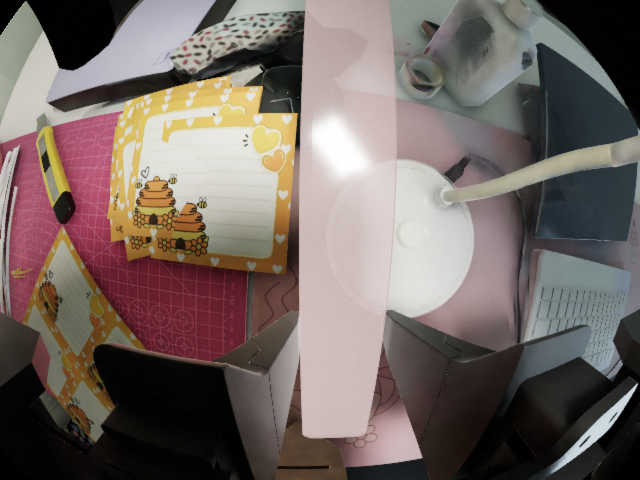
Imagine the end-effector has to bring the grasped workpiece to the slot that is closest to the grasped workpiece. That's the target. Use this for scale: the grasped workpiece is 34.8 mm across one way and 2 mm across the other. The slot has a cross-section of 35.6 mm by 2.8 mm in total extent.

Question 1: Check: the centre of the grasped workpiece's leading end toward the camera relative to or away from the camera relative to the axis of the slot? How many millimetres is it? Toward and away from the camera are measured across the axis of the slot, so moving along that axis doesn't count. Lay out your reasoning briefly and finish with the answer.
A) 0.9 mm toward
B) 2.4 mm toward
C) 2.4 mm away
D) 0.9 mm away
Leading end at (334, 436), slot at (299, 467)
Gap along the axis ≈ 26.4 mm
Pushed straight in, it lands at (332, 465)
Its miss has a component of 2.7 px away from the camera
Scale that way ≈ 1.12 px/mm
Offset = 2.7 / 1.12 = 2.4 mm
Answer: C
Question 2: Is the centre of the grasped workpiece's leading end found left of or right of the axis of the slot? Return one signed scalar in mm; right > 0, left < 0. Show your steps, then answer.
Leading end at (334, 436), slot at (299, 467)
Gap along the axis ≈ 26.4 mm
Pushed straight in, it lands at (332, 465)
Its miss has a component of 33.4 px right
Scale that way ≈ 1.69 px/mm
Offset = 33.4 / 1.69 = 19.8 mm
Answer: +19.8
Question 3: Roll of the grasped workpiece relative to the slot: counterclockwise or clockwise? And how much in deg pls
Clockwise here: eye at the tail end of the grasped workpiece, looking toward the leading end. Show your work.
Across its leading end, its midline runs from (303, 436) to (364, 434)
Matched to the slot, that would run from (303, 437) to (364, 433)
So it's rolled about 2° clockwise
Answer: Clockwise, 2 degrees
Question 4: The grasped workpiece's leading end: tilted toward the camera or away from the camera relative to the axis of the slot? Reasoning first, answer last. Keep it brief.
If it were straight, the grasped workpiece would be seen about 48° from end-on
It's seen about 36° from end-on
Its tail end leans 48 - 36 = 12° toward the camera, so its leading end points away from the camera
Answer: Away
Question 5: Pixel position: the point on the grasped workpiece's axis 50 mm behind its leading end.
(339, 372)
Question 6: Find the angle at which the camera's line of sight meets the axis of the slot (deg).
41 degrees
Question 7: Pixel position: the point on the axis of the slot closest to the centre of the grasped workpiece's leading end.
(297, 438)
